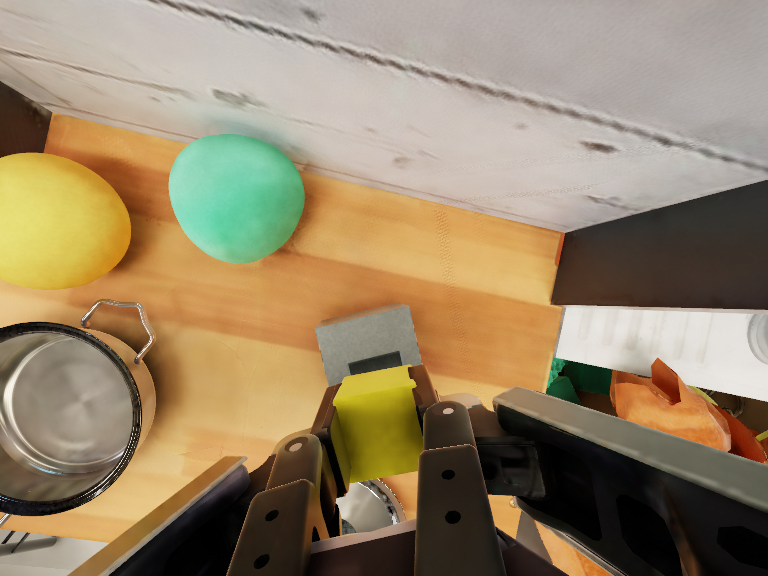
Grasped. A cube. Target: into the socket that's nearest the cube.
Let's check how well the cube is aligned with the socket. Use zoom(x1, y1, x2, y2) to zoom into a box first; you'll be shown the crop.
zoom(280, 310, 470, 500)
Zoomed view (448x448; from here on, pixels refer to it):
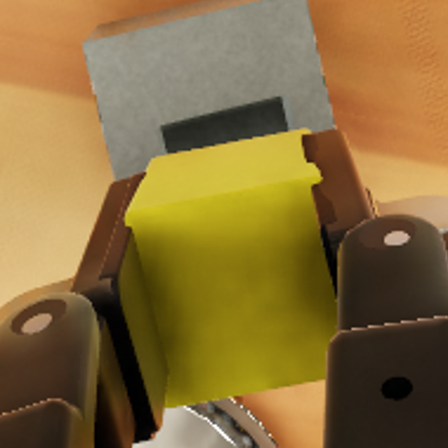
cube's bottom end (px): [245, 221]
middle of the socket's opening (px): [237, 176]
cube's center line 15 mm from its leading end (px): [243, 255]
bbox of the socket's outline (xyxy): [155, 93, 317, 259]
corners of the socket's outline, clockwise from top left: [155, 126], [287, 93], [317, 224], [186, 259]
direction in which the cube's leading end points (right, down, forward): [0.02, -0.02, 1.00]
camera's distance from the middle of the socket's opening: 18.7 cm
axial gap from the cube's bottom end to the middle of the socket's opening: 36.8 mm
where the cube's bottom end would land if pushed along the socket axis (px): [230, 164]

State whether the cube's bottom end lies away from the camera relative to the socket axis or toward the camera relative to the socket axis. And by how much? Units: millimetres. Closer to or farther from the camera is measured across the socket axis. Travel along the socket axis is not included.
3.0 mm toward

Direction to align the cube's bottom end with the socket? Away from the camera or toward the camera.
away

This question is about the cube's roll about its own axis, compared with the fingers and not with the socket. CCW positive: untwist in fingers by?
+3°

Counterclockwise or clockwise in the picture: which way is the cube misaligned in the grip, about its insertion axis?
clockwise

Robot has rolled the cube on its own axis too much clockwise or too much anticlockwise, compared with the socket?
clockwise

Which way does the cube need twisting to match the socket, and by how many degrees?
Counterclockwise, 2°

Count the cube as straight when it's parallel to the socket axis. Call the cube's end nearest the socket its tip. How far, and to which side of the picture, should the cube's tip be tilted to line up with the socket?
6° to the left
